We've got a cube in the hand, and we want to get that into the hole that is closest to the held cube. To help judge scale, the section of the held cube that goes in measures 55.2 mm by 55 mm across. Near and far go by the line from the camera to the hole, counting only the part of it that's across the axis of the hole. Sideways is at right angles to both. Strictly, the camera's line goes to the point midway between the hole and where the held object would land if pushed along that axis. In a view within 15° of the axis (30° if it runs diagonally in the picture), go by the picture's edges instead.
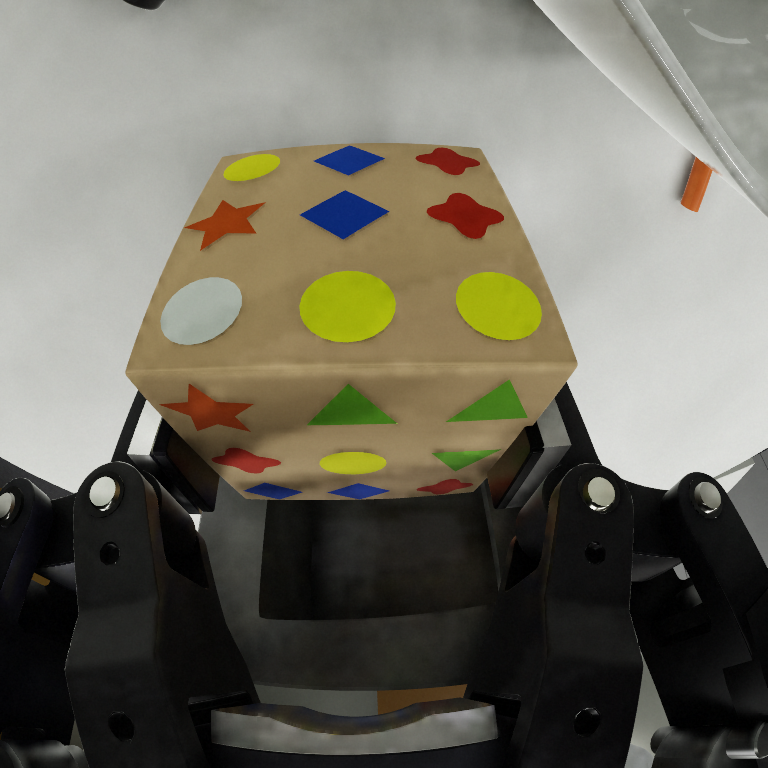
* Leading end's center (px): (359, 396)
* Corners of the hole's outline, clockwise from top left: (276, 426), (464, 390), (505, 601), (257, 619)
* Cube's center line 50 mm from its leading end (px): (344, 238)
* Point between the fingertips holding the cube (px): (354, 319)
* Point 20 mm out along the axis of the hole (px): (341, 465)
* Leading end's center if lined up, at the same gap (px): (350, 478)
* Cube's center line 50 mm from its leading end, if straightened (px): (276, 223)
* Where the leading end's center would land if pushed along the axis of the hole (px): (374, 426)

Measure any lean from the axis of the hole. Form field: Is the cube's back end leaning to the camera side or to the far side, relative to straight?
The back end leans 16° to the camera side.

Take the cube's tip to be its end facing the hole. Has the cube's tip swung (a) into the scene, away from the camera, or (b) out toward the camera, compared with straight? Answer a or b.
a

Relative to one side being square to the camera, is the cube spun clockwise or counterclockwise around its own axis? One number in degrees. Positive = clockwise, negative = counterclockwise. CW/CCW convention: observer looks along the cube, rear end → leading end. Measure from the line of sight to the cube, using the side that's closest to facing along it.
4

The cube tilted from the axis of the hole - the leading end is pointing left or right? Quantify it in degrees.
Left, 8°

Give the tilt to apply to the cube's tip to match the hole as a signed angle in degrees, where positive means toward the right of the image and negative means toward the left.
+8°

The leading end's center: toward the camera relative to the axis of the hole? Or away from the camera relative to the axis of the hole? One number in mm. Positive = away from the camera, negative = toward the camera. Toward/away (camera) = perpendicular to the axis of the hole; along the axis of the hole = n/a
19.9

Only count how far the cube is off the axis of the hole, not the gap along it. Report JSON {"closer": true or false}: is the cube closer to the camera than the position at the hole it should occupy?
{"closer": false}

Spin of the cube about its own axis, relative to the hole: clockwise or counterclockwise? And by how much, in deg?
Clockwise, 1°
